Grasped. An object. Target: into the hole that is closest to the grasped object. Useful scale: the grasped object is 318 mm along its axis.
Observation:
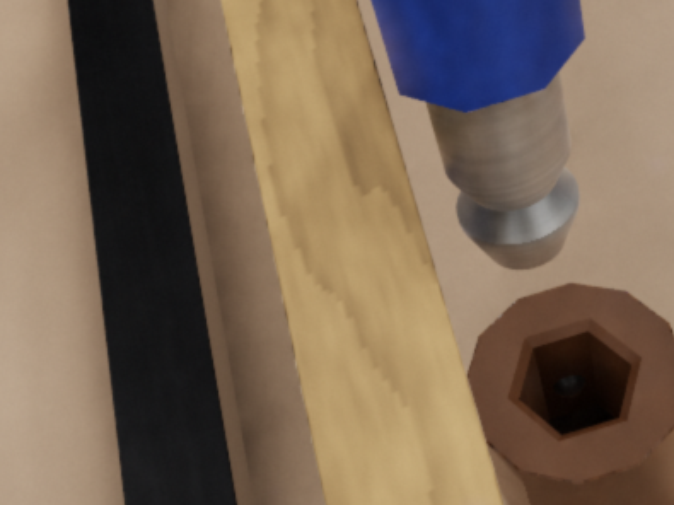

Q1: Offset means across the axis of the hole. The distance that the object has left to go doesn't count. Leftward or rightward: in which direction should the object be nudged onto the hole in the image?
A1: Rightward
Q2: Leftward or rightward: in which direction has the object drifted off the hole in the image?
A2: Leftward
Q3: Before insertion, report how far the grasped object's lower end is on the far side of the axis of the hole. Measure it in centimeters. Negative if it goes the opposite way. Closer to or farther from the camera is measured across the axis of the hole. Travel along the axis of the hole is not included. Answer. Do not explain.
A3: -0.22
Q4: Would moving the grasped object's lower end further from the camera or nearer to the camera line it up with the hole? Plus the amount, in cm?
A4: 0.22 cm further
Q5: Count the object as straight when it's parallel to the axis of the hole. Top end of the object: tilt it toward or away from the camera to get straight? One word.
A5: toward
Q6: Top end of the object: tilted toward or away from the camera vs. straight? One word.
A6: away
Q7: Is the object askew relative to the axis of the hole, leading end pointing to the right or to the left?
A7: right
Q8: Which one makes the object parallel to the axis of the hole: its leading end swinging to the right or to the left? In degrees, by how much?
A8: 4° left
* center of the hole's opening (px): (570, 378)
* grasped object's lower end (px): (526, 240)
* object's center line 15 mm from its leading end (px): (501, 127)
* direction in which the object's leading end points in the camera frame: [0.20, 0.61, 0.77]
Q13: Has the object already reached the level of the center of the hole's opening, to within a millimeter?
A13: no
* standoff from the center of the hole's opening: 3.60 cm
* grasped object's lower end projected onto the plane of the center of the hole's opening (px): (543, 396)
